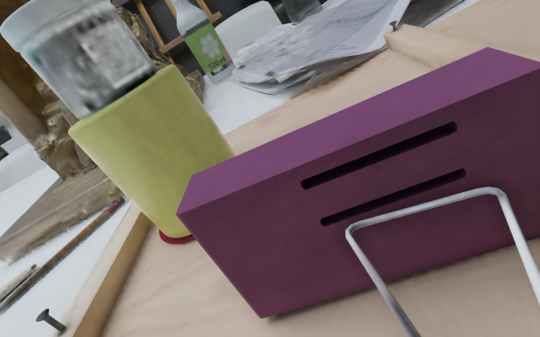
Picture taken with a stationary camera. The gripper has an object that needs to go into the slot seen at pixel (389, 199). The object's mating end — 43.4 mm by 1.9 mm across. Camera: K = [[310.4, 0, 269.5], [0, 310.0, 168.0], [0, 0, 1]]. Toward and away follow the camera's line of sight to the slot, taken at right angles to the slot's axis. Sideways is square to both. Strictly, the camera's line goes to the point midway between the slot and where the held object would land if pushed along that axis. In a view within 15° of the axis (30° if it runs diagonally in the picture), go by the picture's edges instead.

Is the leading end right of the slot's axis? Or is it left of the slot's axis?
right
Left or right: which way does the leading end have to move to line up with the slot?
left
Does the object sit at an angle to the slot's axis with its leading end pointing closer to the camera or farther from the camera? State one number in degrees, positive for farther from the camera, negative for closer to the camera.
12
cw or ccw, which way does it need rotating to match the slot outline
ccw
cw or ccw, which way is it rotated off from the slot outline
cw
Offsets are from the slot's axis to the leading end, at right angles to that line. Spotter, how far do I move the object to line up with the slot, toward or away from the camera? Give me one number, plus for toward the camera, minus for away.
+4 mm
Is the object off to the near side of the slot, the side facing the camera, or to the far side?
far
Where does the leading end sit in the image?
[414, 207]
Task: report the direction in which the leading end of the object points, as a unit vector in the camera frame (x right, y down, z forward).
[0.12, -0.34, 0.93]
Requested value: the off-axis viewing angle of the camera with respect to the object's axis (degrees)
32 degrees
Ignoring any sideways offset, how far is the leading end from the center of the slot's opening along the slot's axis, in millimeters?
3 mm
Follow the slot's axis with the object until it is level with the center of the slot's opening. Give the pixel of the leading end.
[410, 200]
